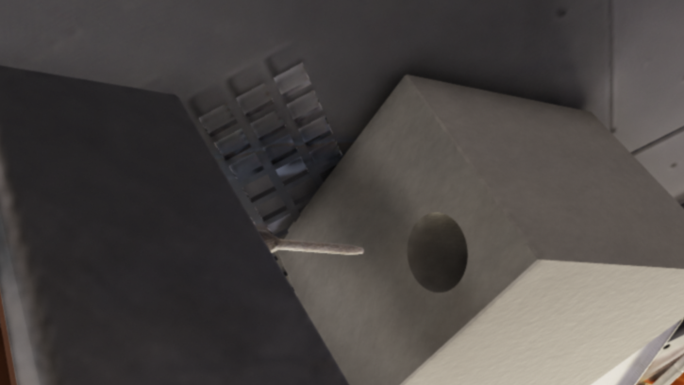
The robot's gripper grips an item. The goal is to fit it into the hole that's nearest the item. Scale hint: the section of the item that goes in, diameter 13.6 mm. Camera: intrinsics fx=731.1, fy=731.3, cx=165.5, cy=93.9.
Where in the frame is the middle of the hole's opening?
(436, 252)
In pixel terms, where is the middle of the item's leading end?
(363, 250)
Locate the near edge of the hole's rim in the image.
(468, 254)
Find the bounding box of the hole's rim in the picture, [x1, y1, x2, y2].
[407, 212, 467, 292]
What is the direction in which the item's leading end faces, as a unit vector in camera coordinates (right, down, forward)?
[0.84, 0.17, 0.51]
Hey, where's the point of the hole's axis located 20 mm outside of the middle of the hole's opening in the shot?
(350, 246)
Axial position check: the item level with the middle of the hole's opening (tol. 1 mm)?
No
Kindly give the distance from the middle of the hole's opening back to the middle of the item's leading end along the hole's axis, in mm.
21.4 mm
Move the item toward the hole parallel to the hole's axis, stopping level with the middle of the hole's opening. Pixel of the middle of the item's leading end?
(456, 256)
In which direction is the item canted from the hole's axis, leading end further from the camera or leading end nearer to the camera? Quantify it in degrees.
Further, 6 degrees
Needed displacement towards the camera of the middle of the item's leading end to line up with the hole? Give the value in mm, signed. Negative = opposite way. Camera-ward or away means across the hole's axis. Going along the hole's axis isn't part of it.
-4.7
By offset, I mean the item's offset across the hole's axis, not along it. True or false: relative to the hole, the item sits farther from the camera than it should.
False
